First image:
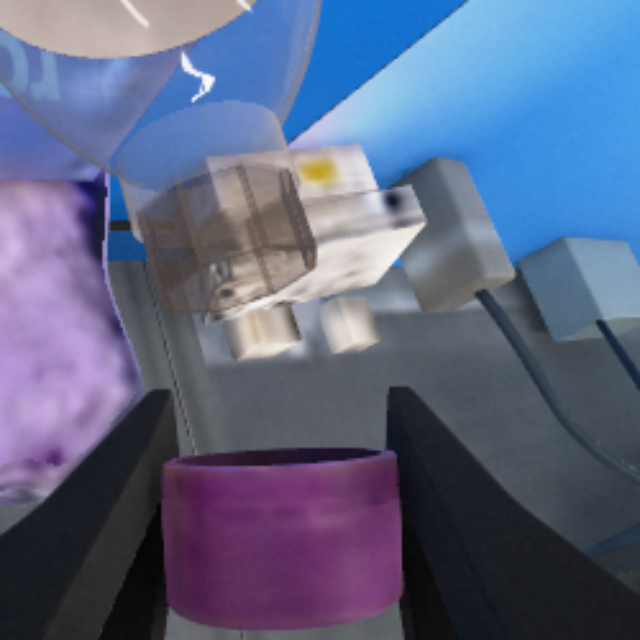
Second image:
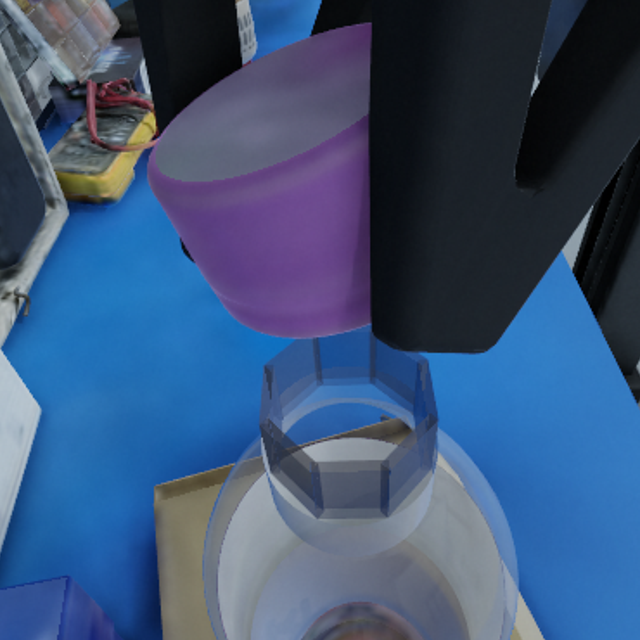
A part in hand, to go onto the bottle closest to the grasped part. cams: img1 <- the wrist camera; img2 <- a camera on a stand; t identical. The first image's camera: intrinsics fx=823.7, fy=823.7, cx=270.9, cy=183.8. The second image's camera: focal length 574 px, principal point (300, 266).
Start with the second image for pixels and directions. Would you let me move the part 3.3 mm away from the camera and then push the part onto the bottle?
Not yet. That move goes the wrong way. Tilt the part's back end 18 degrees right and 3 degrees towards the camera, pivoting on its leading end. Move the part 3.3 mm towards the camera. Then slide it straight on.
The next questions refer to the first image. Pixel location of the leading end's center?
(279, 456)
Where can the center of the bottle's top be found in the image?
(240, 281)
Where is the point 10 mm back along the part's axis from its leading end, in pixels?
(282, 539)
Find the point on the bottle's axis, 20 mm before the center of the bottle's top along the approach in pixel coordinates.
(283, 417)
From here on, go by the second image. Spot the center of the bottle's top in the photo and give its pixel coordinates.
(346, 390)
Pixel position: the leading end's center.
(342, 233)
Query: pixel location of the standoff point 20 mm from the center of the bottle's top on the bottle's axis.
(341, 286)
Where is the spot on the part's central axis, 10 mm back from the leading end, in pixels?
(308, 157)
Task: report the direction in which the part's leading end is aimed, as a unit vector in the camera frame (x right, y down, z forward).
[0.39, 0.71, 0.58]
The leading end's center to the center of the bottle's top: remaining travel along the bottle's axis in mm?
24.8 mm
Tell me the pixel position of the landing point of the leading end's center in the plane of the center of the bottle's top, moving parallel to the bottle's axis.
(348, 370)
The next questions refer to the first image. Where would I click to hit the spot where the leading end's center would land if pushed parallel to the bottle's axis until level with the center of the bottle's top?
(225, 280)
